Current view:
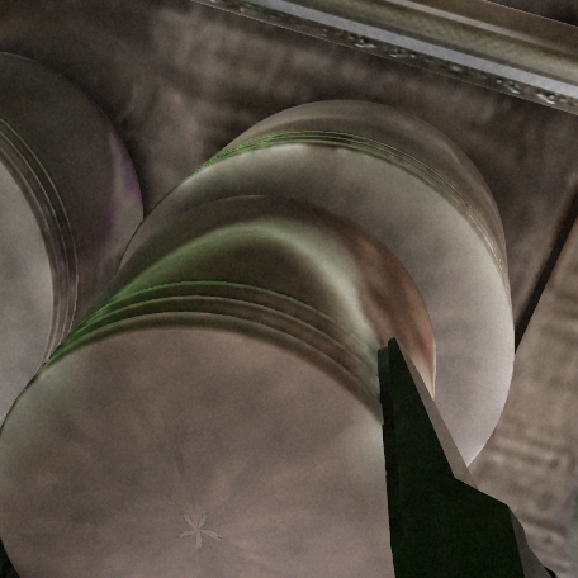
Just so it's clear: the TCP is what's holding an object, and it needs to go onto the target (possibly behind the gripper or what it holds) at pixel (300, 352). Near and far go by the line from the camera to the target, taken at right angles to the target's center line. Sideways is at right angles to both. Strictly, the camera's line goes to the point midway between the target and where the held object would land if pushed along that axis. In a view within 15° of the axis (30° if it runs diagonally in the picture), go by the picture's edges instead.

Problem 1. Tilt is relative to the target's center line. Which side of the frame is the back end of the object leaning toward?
Right

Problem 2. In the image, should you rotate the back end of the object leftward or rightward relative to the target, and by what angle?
Leftward, 3°

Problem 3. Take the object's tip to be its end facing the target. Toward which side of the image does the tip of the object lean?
Left

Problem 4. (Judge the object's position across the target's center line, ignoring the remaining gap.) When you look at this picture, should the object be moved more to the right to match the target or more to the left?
right

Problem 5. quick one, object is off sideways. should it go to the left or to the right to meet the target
to the right

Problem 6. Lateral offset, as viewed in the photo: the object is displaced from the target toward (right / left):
Left

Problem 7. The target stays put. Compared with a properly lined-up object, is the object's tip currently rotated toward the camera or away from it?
The tip is rotated 4° toward the camera.

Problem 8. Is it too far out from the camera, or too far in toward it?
Too far in toward the camera, 4.8 mm.

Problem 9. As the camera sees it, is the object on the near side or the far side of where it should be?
the near side

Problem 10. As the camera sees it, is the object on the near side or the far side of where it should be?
the near side
